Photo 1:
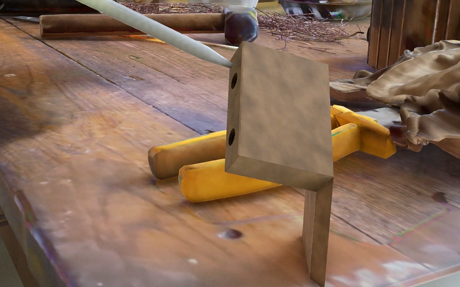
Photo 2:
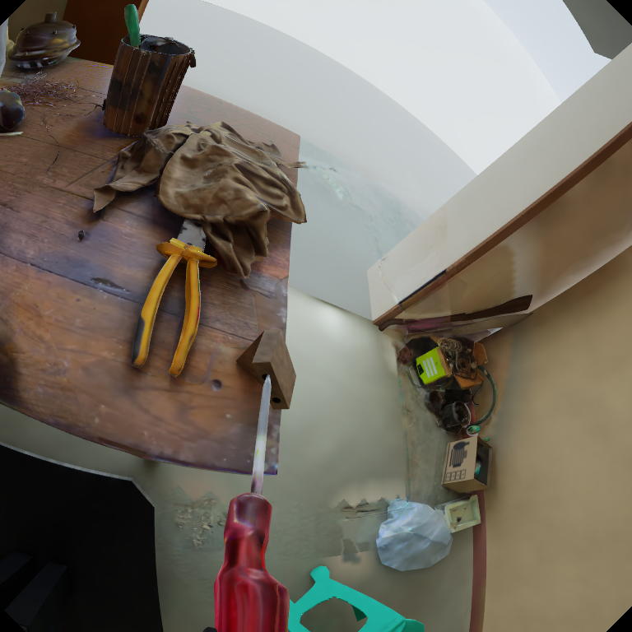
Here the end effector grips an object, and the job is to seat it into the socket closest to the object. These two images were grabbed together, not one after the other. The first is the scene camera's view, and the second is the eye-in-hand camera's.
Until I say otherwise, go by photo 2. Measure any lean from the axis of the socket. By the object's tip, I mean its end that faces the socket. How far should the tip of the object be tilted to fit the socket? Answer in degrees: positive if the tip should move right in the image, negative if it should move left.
+5°

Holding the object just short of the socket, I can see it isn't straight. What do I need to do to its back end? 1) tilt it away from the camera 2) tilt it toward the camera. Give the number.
1

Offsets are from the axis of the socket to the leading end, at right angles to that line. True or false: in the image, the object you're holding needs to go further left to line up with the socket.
True

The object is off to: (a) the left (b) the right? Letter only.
b

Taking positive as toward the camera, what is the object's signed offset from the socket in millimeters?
+5.1 mm

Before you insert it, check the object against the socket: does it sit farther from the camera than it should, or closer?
Closer

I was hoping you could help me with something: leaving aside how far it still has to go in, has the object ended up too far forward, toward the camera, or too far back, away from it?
forward
